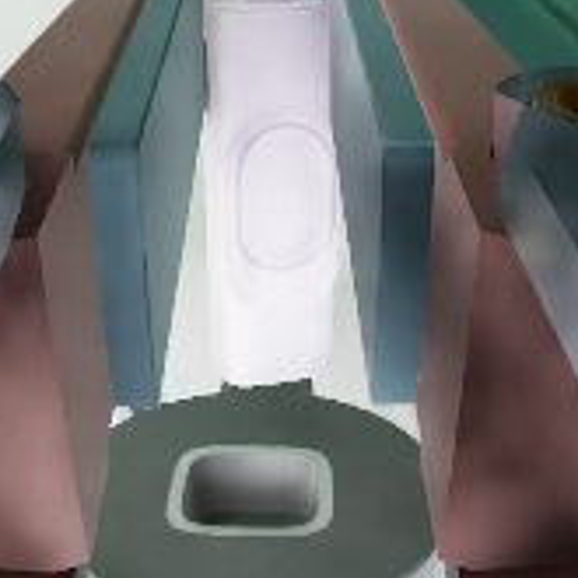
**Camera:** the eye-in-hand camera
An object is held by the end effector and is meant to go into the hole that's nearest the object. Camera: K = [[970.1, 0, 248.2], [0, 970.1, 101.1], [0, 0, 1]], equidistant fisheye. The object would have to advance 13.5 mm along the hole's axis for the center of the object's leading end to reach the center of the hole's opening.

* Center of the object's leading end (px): (270, 361)
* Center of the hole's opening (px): (251, 488)
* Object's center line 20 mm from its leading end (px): (269, 214)
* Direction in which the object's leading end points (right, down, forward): [0.02, 0.97, 0.25]
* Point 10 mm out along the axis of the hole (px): (249, 423)
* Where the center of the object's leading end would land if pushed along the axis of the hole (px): (271, 448)

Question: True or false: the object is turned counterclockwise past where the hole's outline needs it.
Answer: True

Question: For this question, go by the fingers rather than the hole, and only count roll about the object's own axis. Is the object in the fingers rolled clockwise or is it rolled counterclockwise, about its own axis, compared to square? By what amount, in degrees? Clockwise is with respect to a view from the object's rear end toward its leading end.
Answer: 15 deg counterclockwise

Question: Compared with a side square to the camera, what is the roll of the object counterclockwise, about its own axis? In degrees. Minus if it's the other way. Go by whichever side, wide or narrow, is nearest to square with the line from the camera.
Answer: 15

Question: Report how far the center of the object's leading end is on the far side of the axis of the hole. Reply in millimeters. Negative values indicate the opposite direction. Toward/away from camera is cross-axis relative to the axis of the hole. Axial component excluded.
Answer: 8.9

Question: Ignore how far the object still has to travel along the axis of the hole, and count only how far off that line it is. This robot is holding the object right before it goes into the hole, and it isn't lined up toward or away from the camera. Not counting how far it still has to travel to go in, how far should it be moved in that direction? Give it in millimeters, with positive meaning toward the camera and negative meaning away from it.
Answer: +8.9 mm
